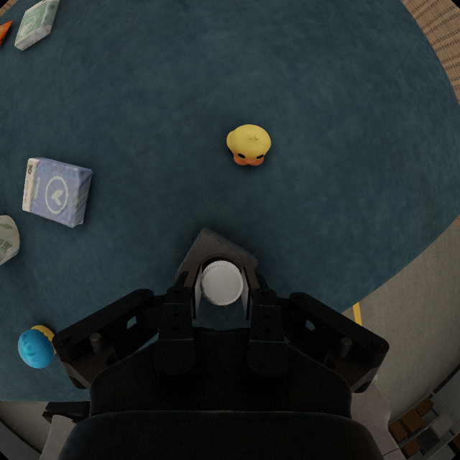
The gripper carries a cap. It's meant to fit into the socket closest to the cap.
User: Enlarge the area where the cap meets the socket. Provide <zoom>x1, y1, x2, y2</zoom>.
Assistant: <zoom>170, 220, 270, 320</zoom>
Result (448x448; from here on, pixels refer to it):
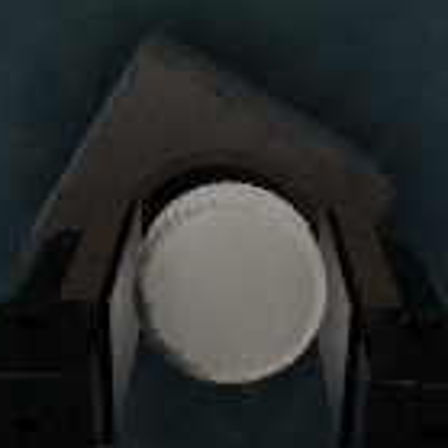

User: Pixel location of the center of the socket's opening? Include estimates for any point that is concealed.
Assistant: (219, 245)

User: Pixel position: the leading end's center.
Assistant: (229, 271)

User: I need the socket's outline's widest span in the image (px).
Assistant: 172 px

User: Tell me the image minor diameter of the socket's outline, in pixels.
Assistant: 156 px

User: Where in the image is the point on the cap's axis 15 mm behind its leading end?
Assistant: (229, 290)

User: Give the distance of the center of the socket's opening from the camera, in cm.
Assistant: 17.7 cm

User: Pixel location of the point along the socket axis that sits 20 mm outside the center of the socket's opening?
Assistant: (222, 294)

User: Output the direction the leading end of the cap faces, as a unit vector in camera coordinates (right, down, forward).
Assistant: [-0.04, 0.03, 1.00]

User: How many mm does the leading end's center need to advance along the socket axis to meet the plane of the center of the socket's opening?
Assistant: 14.5 mm

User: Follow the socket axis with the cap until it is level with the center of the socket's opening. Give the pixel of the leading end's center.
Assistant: (226, 237)

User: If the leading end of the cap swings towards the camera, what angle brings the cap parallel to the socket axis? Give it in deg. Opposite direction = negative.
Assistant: +13

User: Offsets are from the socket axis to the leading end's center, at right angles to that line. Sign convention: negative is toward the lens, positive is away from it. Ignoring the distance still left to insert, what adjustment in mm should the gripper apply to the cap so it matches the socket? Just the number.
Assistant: 1.4

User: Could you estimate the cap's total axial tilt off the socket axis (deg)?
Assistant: 13°
